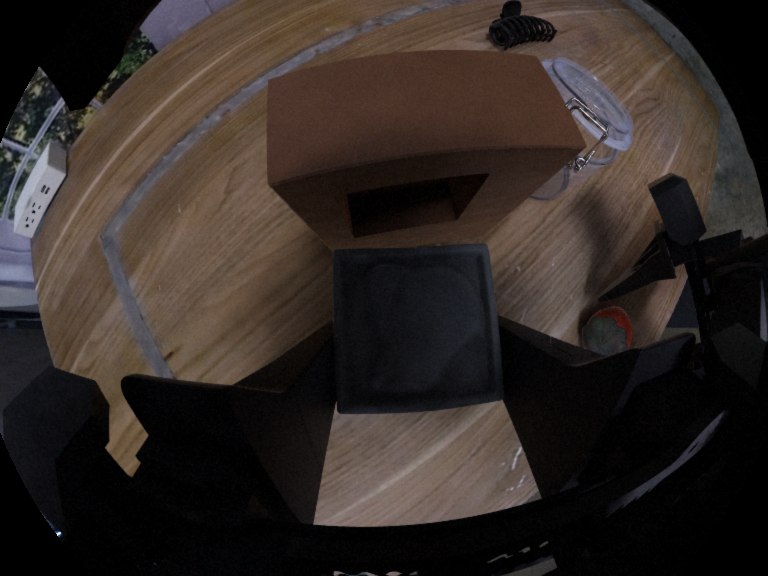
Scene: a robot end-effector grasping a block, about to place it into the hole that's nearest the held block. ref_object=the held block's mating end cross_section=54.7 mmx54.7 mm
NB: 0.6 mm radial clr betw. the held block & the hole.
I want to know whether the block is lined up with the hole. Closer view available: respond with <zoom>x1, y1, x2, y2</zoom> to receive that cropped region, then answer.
<zoom>220, 100, 540, 420</zoom>
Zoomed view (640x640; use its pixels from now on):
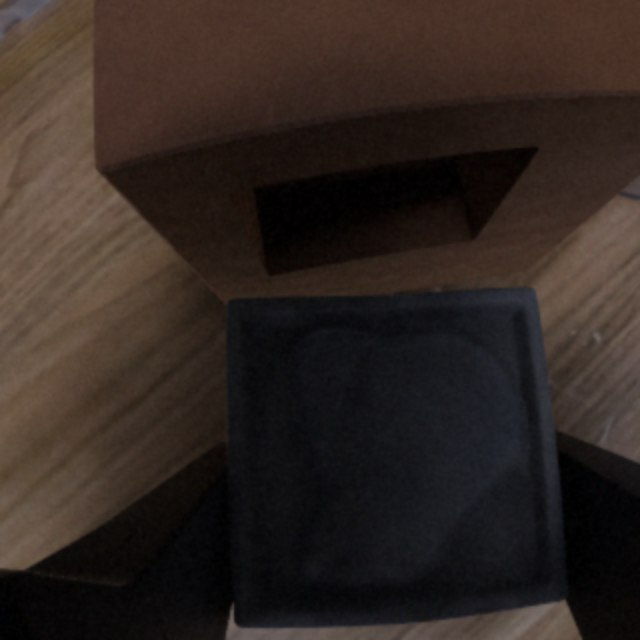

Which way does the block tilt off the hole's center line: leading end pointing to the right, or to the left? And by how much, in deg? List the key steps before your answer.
Leading end at (375, 336)
50 mm back along its center line: (389, 573)
If it were straight, that would be at (417, 562)
The difference has a component of 26.5 px to the left
At about 4.77 px/mm, that's 26.5 / 4.77 = 5.6 mm
Its rear end leans asin(5.6 / 50) = 6° that way, so its leading end points to the right
Answer: Right, 6 deg

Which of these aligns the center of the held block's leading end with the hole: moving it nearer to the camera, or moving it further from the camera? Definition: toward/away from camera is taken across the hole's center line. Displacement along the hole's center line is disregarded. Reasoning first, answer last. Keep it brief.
Leading end at (375, 336), hole at (380, 220)
Gap along the axis ≈ 24.0 mm
Pushed straight in, it lands at (353, 232)
Its miss has a component of 6.6 px further from the camera
Scale that way ≈ 1.47 px/mm
Offset = 6.6 / 1.47 = 4.5 mm
Answer: Nearer

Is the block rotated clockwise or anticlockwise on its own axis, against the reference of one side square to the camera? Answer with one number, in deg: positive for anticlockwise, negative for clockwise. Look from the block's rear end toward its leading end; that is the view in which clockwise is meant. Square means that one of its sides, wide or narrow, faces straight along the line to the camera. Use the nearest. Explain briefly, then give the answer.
Across its leading end, its midline runs from (248, 343) to (497, 331)
Square to the camera, that would run from (250, 346) to (499, 328)
So it's rolled about 5° clockwise
Answer: -5

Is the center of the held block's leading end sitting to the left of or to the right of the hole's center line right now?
Left

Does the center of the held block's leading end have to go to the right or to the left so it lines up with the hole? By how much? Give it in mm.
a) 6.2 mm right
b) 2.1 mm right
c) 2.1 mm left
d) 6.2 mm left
a

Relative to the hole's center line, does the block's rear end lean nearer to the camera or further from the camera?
Nearer

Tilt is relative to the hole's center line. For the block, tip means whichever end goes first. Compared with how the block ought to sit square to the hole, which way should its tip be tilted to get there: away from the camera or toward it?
Toward it
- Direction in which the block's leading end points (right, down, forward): [-0.05, -0.97, 0.25]
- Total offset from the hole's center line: 7.7 mm
